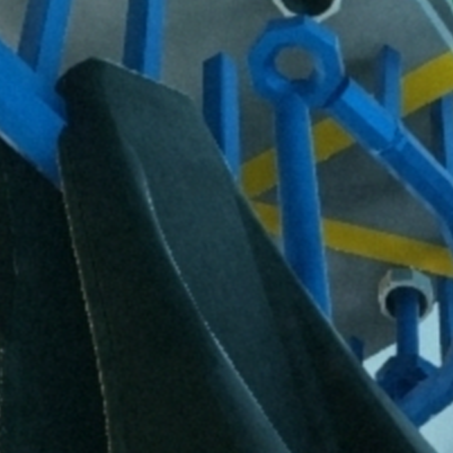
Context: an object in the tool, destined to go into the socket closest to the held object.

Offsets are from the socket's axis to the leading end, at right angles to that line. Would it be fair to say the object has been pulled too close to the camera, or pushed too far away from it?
pushed

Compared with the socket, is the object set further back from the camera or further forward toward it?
Further back

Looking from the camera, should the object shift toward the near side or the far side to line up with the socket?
Near side

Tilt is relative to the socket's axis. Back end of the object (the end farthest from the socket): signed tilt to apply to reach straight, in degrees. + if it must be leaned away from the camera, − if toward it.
-12°

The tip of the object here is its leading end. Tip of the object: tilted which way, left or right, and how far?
10° to the left

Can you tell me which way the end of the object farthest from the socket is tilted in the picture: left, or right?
Right
